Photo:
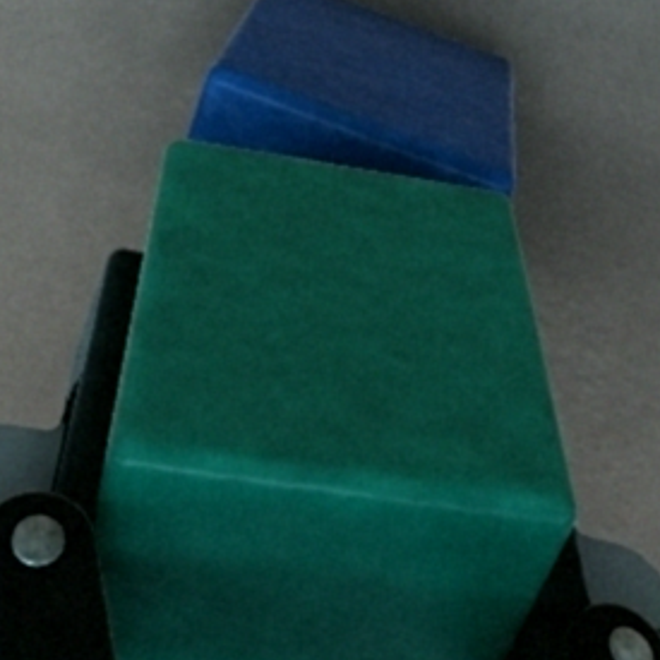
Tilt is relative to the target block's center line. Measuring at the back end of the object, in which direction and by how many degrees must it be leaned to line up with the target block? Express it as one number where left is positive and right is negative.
+11°
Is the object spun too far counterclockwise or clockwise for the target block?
Counterclockwise
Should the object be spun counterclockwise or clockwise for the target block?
Clockwise
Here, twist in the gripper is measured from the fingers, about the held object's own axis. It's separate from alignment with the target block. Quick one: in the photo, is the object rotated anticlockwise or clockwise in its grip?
It's rotated anticlockwise in its grip.
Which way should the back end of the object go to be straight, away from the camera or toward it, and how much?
Toward the camera, 11 degrees.
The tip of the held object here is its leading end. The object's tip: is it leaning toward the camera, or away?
toward
